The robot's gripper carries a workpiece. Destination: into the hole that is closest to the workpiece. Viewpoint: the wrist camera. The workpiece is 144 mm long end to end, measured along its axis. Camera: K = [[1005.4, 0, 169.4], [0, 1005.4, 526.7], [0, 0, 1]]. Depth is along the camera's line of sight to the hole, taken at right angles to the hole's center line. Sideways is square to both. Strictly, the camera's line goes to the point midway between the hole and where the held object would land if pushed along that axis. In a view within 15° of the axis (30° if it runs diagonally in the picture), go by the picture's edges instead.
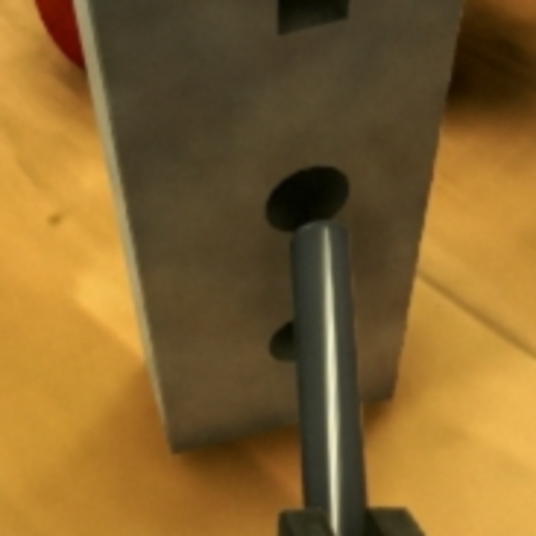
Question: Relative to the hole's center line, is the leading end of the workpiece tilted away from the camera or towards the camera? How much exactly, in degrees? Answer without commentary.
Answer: towards, 9°
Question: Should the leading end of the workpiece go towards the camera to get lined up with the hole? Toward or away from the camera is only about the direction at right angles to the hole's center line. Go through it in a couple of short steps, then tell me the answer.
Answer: Leading end at (319, 230), hole at (307, 200)
Gap along the axis ≈ 11.3 mm
Pushed straight in, it lands at (302, 188)
Its miss has a component of 12.8 px towards the camera
Scale that way ≈ 3.54 px/mm
Offset = 12.8 / 3.54 = 3.6 mm
So: no
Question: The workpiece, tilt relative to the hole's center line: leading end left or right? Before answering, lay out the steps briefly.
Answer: Leading end at (319, 230)
50 mm back along its center line: (336, 485)
If it were straight, that would be at (409, 448)
The difference has a component of 83.4 px left
At about 5.97 px/mm, that's 83.4 / 5.97 = 14.0 mm
Its rear end leans asin(14.0 / 50) = 16° that way, so its leading end points right
So: right
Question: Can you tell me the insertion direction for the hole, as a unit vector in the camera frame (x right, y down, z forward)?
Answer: [-0.23, -0.86, 0.46]
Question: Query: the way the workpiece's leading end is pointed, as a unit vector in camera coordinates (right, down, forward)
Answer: [-0.02, -0.97, 0.25]
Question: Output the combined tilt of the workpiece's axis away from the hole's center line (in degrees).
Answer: 18°
